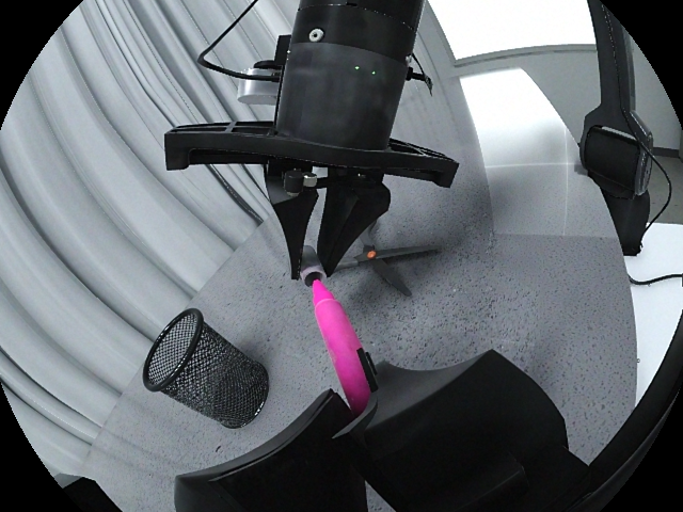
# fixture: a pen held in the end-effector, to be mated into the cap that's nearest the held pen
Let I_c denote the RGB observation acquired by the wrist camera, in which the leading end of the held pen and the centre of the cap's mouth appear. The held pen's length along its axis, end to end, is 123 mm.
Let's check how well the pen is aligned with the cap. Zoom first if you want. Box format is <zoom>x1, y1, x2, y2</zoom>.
<zoom>270, 240, 380, 350</zoom>
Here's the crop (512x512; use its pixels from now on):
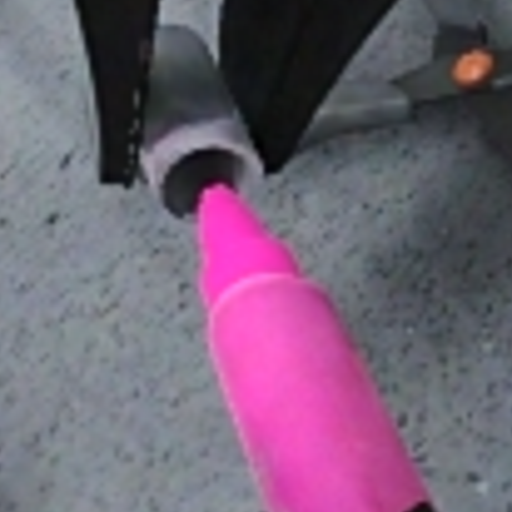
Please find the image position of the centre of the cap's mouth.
(207, 185)
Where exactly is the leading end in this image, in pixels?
(213, 189)
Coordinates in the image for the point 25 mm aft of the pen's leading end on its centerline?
(267, 320)
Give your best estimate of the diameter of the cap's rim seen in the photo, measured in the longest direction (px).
95
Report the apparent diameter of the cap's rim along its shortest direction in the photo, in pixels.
75
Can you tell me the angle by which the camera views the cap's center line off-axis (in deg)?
38
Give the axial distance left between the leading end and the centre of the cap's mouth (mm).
4.0
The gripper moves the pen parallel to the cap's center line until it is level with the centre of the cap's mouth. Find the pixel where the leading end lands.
(206, 171)
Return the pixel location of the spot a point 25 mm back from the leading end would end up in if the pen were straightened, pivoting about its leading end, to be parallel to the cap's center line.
(264, 315)
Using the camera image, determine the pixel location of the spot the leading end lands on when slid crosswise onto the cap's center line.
(213, 203)
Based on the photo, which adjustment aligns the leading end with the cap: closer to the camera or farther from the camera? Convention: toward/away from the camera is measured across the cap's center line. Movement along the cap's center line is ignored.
Farther
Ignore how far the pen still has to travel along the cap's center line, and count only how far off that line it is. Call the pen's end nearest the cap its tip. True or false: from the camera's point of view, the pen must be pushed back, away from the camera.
True
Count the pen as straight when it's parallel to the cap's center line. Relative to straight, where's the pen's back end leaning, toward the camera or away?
It's leaning away from the camera.
